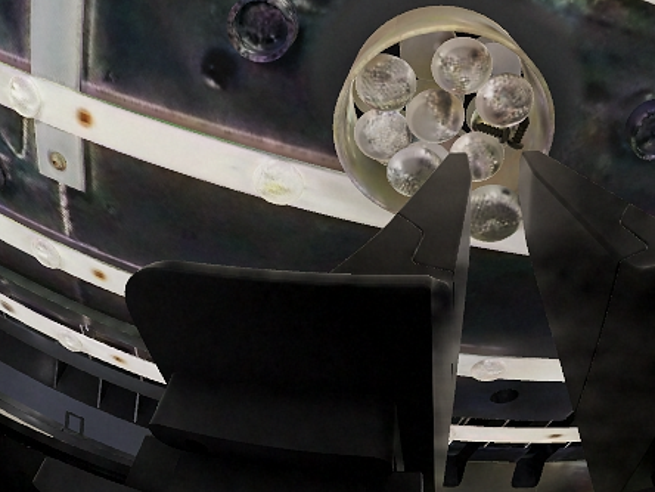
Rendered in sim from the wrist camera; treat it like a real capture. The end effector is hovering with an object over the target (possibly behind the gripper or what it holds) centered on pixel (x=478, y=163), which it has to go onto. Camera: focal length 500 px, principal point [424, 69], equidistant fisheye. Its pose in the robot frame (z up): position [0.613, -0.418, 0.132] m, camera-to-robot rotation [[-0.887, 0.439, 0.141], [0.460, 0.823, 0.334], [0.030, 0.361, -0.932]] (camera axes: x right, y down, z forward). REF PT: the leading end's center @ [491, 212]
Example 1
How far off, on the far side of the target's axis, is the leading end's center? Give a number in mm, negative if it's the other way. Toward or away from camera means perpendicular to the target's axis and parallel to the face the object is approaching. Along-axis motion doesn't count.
0

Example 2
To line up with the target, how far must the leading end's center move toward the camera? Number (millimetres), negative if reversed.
0
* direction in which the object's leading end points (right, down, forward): [0.03, -0.30, 0.95]
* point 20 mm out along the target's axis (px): [488, 207]
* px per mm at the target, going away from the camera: 3.1
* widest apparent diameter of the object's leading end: 66 px
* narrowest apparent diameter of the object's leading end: 54 px

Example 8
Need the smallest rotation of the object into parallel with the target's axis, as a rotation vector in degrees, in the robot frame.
[-5, -2, 0]
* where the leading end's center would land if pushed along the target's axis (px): [479, 163]

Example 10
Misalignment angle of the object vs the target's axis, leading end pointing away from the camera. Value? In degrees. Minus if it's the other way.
4

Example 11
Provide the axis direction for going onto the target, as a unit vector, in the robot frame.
[0.00, 0.00, -1.00]
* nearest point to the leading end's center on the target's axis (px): [489, 211]
